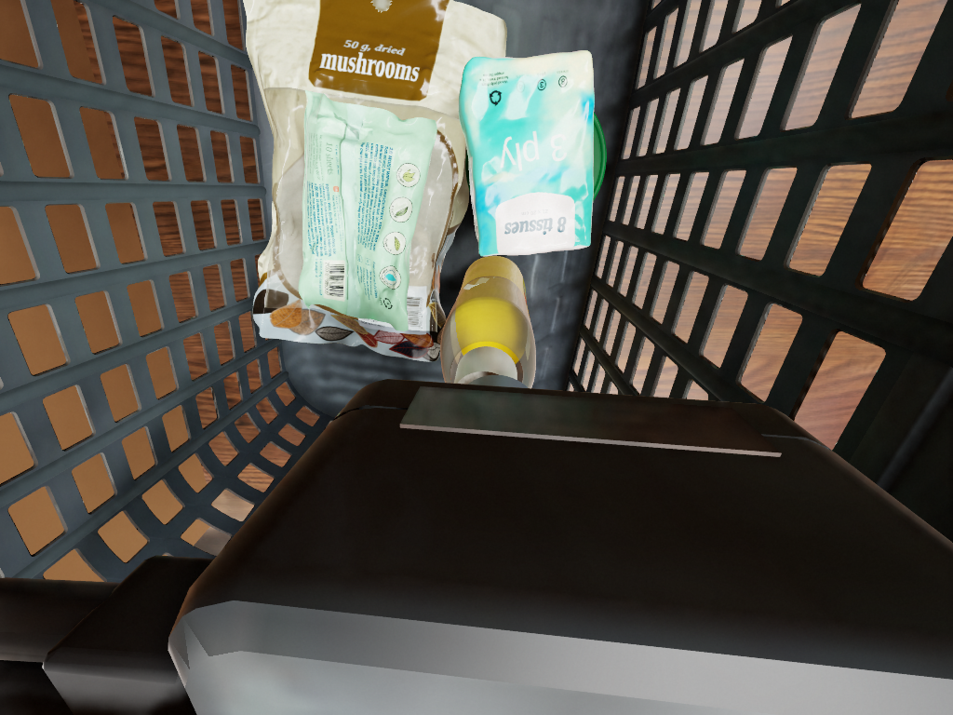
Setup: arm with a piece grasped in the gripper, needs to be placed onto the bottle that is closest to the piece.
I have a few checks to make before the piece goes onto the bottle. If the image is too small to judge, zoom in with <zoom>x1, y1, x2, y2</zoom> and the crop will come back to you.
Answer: <zoom>410, 320, 560, 470</zoom>
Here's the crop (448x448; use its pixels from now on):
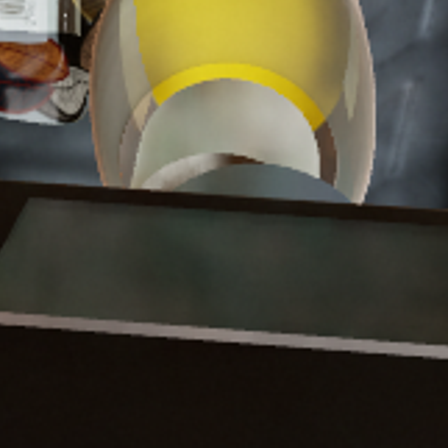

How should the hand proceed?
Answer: Move the piece 0.0050 m to the left and 0.0020 m nearer to the camera. Then slide it straight on.
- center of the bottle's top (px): [219, 246]
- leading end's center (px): [255, 275]
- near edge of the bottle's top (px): [225, 155]
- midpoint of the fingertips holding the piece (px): [257, 263]
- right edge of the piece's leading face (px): [380, 284]
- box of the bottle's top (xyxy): [119, 155, 320, 331]
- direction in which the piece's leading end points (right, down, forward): [0.06, -0.40, 0.91]
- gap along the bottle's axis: 0.0032 m
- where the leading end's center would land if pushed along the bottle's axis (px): [256, 262]
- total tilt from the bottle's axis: 1°
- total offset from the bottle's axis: 0.0053 m
